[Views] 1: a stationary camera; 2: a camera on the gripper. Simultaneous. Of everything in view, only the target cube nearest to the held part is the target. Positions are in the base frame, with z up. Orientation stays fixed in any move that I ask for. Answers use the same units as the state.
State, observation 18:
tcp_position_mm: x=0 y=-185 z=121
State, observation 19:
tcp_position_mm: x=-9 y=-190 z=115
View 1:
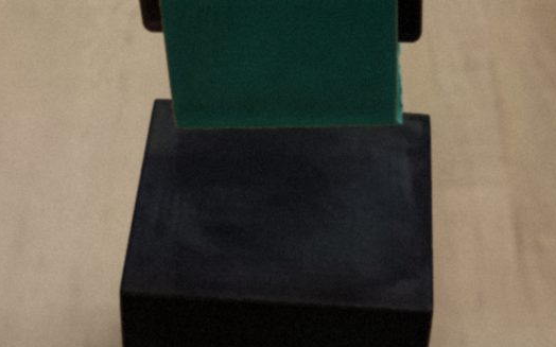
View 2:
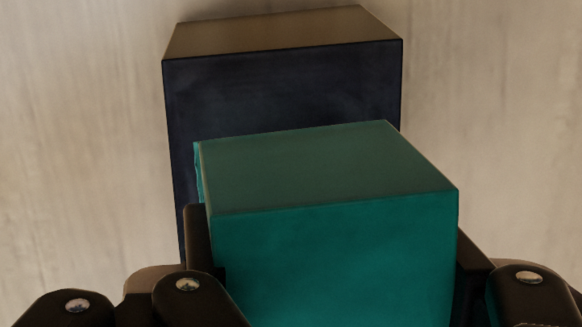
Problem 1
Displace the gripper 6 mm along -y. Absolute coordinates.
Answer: x=-9 y=-196 z=115

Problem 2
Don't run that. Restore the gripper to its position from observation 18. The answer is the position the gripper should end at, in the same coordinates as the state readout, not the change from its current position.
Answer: x=0 y=-185 z=121
